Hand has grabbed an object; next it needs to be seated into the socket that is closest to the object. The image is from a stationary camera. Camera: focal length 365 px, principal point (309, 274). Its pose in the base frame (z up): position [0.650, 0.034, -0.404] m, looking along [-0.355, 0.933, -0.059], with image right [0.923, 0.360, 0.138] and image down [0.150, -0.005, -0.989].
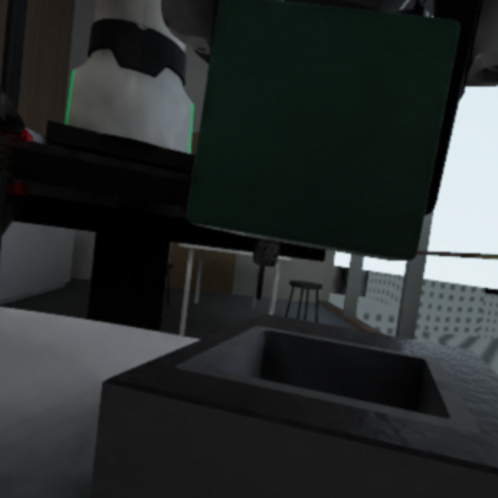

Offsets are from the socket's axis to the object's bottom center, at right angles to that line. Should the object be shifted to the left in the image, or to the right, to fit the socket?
It should be shifted to the right.
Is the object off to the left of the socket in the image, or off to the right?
It's off to the left.
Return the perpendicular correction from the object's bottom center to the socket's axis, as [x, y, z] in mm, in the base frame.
[6.3, 8.4, 0.0]
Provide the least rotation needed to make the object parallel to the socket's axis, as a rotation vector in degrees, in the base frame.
[1, -2, 0]
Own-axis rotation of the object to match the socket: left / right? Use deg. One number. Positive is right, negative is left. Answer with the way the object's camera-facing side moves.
-5
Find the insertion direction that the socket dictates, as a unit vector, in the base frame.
[0.00, 0.00, -1.00]
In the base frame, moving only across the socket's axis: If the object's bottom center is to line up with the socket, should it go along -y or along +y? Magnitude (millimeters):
+y, 8.4 mm
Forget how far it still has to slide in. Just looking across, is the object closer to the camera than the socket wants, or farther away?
closer
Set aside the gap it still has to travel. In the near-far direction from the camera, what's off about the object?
It's too near the camera.
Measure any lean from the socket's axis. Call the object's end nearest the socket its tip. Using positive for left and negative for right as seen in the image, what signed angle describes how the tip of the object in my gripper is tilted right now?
2°
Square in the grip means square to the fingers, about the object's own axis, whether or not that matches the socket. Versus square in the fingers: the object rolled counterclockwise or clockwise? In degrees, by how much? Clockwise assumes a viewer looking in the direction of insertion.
Counterclockwise, 6°
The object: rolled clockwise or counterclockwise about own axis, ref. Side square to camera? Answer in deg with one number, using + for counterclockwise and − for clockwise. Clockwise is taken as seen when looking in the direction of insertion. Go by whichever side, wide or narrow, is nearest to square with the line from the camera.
-7
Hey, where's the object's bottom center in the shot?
(307, 245)
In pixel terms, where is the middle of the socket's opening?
(332, 362)
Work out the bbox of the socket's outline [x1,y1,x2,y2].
[201, 329, 451, 419]
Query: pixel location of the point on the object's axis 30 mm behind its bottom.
(333, 91)
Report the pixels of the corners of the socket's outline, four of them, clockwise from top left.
(201, 366), (266, 329), (425, 359), (451, 419)
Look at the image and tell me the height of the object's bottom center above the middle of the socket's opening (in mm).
24.0 mm
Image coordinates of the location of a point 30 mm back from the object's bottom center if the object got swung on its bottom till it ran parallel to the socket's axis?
(328, 90)
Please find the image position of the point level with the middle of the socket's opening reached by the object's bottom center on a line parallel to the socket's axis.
(290, 364)
